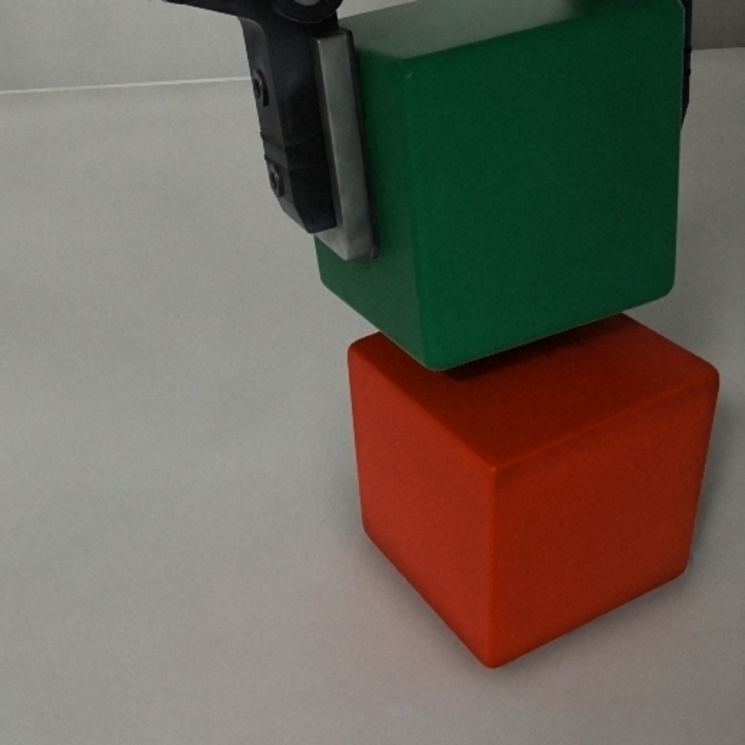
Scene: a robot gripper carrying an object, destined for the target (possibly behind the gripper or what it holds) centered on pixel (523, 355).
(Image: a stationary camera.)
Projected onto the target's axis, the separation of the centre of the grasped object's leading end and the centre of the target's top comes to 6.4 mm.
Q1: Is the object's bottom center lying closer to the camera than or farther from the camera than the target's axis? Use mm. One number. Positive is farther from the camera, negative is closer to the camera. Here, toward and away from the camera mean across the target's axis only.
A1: 12.5

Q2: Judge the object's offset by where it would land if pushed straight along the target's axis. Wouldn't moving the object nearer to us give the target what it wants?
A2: Yes

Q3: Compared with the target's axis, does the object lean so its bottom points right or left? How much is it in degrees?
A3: 3° right

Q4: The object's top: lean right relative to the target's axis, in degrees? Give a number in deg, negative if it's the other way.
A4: -3

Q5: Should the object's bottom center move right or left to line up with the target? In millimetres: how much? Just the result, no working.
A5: 7.3 mm right

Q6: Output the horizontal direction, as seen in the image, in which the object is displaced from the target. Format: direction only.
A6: left

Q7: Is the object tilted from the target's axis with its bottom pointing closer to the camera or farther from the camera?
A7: Closer

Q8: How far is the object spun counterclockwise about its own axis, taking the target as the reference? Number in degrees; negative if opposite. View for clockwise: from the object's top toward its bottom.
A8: -5

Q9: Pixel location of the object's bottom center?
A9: [485, 292]

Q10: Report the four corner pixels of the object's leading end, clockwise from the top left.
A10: [319, 287], [525, 225], [679, 297], [431, 378]

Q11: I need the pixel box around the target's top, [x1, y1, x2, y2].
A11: [343, 266, 726, 471]

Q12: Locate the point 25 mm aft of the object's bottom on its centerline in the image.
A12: [476, 162]

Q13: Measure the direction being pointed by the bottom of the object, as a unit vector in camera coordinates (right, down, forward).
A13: [0.16, 0.84, 0.52]

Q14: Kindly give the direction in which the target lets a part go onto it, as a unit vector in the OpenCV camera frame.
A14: [0.12, 0.79, 0.61]

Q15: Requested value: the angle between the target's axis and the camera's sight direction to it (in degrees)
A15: 57

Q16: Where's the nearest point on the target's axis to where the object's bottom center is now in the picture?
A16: [524, 325]

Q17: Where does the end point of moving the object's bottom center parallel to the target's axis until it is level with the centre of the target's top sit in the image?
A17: [484, 321]
